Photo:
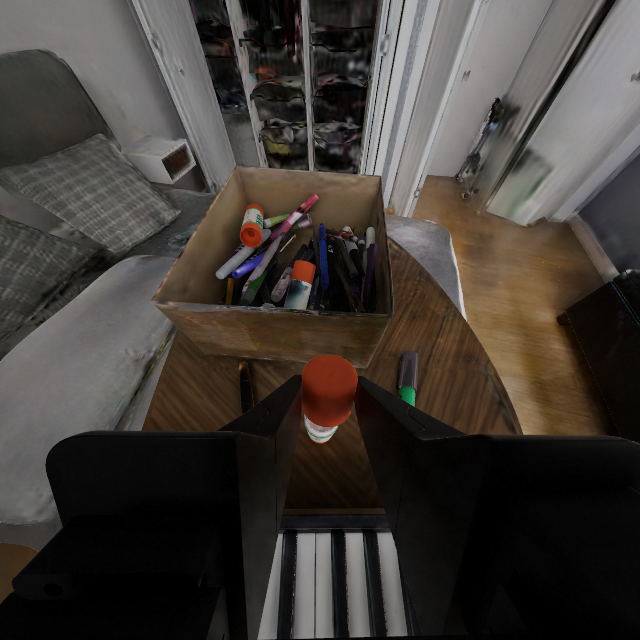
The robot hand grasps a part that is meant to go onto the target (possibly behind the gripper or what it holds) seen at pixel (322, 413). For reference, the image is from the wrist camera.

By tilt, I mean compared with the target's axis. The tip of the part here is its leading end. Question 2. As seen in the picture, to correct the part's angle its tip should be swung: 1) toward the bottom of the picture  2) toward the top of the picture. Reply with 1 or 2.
2
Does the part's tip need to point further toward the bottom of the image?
No
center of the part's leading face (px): (326, 402)
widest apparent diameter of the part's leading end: 50 px
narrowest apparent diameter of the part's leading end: 45 px
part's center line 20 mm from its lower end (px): (329, 378)
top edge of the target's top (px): (322, 395)
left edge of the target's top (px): (304, 413)
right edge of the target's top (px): (339, 413)
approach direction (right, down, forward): [-0.01, 0.53, 0.85]
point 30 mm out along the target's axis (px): (323, 404)
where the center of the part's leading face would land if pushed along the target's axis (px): (325, 413)
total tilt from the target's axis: 20.9 deg
